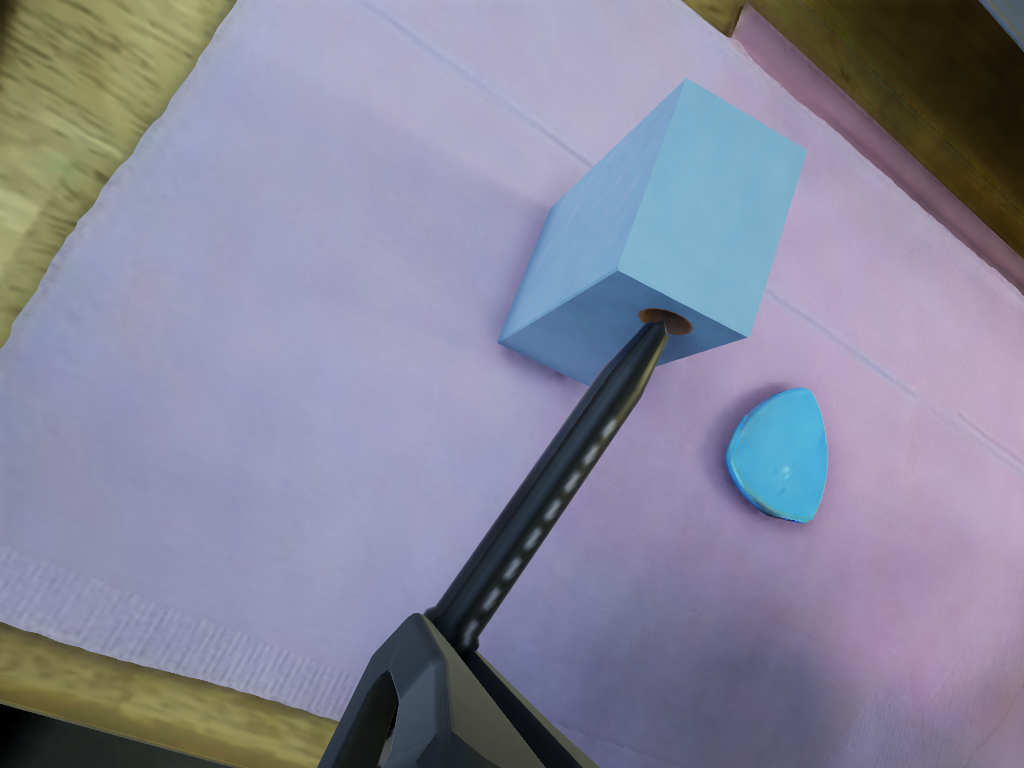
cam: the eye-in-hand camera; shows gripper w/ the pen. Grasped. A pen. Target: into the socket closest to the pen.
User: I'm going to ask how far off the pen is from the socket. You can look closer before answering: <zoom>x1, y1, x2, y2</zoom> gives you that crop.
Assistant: <zoom>520, 240, 750, 470</zoom>
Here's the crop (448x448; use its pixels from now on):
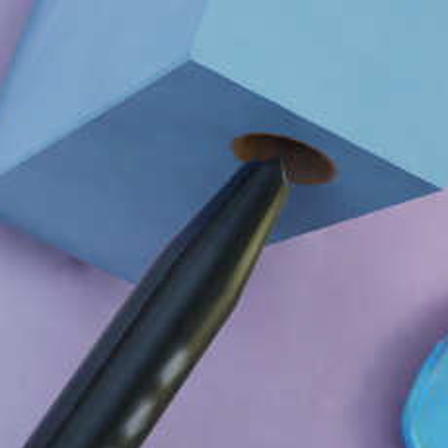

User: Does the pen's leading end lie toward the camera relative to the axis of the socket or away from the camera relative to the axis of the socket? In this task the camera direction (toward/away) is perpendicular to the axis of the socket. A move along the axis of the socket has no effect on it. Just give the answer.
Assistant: Toward

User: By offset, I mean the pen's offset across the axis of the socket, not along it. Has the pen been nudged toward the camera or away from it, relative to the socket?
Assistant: Toward it

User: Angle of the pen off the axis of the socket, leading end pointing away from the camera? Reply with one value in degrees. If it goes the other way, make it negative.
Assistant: -4.1

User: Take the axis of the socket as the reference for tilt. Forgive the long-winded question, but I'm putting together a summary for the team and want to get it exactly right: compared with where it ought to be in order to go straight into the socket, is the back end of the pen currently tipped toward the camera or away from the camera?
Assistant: Away

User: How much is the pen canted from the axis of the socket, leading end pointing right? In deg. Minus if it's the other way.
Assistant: +15.0

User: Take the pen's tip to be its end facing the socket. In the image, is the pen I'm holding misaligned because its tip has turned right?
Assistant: Yes
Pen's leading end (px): [280, 157]
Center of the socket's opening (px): [283, 159]
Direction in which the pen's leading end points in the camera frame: [0.57, -0.81, 0.13]
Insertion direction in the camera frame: [0.35, -0.90, 0.25]
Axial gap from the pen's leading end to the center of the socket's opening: 2.3 mm
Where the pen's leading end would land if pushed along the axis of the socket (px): [286, 139]
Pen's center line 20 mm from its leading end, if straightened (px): [224, 322]
